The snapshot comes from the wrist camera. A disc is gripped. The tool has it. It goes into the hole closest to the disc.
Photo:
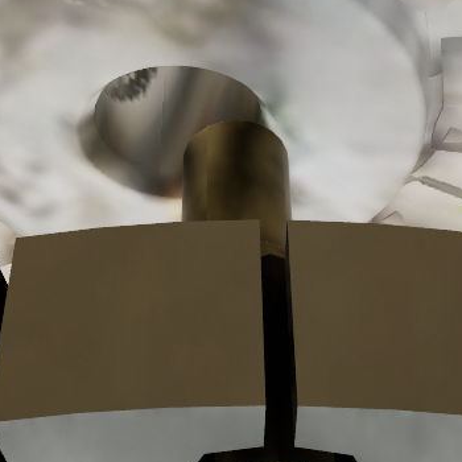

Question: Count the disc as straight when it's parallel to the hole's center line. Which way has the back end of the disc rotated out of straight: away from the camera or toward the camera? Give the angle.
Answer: Toward the camera, 9°
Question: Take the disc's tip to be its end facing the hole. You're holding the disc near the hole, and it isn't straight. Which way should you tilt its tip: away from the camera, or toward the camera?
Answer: toward
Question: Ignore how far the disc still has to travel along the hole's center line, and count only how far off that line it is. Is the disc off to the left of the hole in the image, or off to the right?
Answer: It's off to the right.
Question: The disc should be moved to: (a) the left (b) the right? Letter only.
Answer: a
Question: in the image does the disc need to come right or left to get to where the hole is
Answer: left
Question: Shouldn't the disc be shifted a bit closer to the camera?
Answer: No
